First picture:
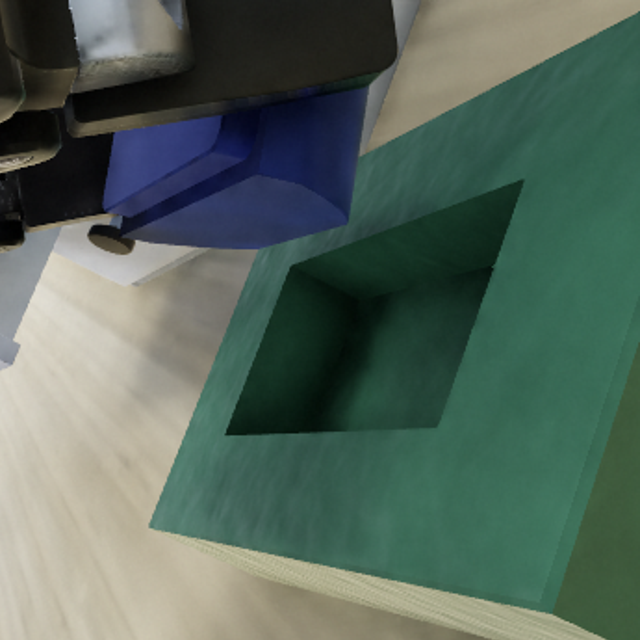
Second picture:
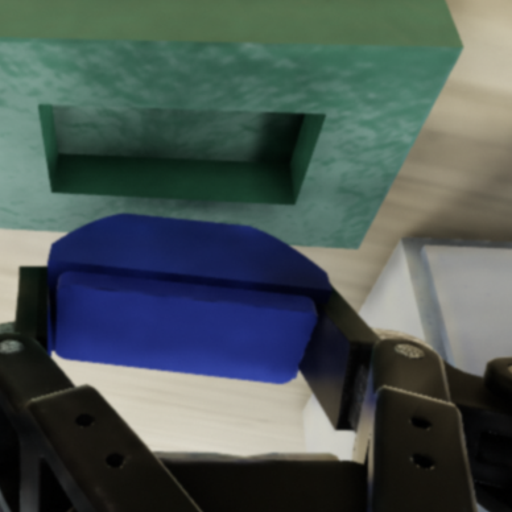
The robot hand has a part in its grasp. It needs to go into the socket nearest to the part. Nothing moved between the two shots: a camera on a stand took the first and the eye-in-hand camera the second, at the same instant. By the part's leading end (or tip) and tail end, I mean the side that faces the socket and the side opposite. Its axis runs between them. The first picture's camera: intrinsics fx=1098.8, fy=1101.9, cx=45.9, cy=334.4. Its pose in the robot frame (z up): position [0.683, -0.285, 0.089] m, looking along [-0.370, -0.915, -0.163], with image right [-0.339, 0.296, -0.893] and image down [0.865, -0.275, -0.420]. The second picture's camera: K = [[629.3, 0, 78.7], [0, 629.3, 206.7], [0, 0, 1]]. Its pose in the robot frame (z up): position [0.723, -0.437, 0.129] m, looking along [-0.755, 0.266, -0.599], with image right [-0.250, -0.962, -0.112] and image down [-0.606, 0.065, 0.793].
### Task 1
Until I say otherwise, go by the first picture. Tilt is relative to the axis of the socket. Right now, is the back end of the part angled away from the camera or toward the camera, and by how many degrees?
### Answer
Toward the camera, 5 degrees
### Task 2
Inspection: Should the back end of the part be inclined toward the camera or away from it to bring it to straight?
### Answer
The back end should be inclined 5° away from the camera.
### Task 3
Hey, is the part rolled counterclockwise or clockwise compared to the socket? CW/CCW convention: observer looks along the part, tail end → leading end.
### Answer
Clockwise
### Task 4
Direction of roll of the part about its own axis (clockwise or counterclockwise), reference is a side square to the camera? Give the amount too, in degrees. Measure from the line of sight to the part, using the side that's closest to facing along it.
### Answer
Counterclockwise, 17 deg
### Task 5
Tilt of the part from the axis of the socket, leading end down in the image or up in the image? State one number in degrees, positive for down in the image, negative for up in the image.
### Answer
-14
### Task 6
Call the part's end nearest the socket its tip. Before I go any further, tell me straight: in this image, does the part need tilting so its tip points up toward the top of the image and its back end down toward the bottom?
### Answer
No
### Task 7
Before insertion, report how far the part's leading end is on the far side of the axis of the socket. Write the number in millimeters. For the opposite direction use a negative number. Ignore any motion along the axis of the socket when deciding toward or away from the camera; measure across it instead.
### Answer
12.4
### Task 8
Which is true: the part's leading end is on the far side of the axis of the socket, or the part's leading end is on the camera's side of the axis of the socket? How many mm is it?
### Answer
Far side, 12.4 mm
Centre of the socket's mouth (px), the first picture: (348,329)
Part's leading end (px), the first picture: (314,133)
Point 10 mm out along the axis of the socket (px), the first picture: (290,300)
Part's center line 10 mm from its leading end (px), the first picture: (253,119)
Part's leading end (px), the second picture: (177,266)
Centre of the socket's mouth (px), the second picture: (174,157)
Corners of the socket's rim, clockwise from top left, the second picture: (37,104), (326,113), (295,205), (51,192)
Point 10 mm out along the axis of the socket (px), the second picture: (173,189)
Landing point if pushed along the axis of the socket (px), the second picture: (178,220)
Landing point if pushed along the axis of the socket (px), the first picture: (397,177)
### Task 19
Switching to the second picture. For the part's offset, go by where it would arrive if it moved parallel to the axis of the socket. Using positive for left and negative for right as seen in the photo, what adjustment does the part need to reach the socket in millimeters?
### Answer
+1.4 mm
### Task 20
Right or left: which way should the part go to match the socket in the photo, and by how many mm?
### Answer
Left, 1.4 mm
